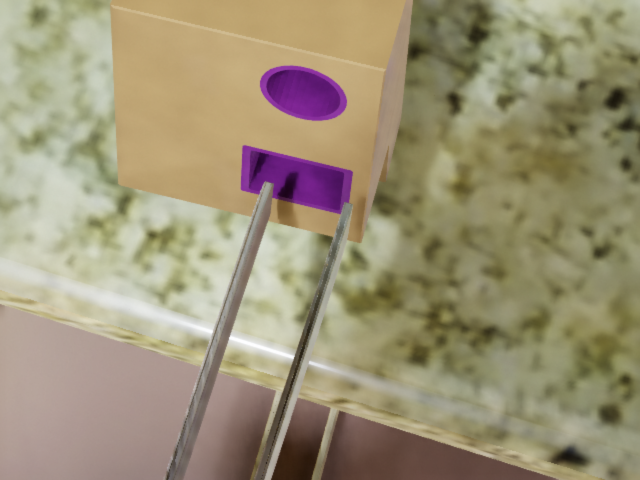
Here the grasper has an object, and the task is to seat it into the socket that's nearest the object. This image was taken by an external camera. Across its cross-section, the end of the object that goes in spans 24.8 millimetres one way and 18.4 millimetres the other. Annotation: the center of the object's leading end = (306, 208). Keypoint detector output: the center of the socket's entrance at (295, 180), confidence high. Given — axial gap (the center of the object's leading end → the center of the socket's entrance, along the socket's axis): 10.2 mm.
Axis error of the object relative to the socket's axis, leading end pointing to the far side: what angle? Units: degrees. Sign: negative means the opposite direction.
4

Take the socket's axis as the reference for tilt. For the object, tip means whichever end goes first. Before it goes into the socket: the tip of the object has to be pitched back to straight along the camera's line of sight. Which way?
Toward the lens

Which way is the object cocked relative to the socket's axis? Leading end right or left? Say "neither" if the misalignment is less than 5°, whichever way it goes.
neither

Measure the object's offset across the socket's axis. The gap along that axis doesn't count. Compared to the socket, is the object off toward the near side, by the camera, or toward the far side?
Toward the near side, 4.5 mm.

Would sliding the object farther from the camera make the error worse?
No
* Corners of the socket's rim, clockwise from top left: (250, 150), (344, 172), (339, 210), (248, 188)
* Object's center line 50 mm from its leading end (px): (257, 358)
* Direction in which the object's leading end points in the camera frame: [0.25, -0.78, 0.58]

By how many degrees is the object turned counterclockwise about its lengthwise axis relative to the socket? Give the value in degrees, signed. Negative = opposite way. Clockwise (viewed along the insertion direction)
-1
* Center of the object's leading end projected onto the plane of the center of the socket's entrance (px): (316, 177)
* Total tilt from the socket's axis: 5°
